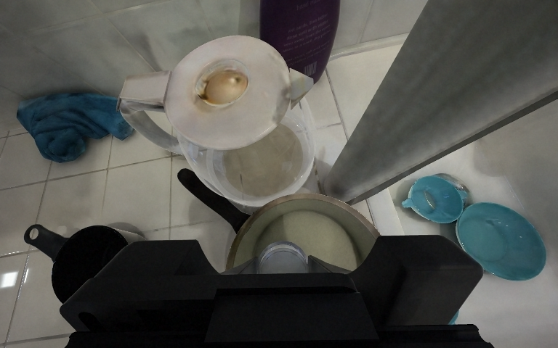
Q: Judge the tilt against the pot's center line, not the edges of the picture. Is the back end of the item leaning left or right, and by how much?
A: Right, 5°
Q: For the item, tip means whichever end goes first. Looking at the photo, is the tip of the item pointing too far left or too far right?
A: It's pointing too far left.
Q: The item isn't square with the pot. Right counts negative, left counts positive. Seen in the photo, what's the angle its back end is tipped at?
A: -5°
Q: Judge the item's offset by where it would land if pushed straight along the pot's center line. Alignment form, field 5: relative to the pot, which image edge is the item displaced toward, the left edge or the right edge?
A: Left edge
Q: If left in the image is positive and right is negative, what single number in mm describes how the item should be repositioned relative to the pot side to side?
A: -23.0 mm
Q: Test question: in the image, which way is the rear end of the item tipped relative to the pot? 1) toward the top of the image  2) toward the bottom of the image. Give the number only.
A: 1
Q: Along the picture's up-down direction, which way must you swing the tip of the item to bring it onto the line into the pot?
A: Upward
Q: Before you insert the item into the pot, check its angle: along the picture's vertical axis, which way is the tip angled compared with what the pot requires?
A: Down
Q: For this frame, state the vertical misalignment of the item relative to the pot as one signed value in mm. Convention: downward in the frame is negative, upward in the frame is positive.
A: +7.4 mm
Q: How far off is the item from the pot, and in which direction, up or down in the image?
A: 7.4 mm up
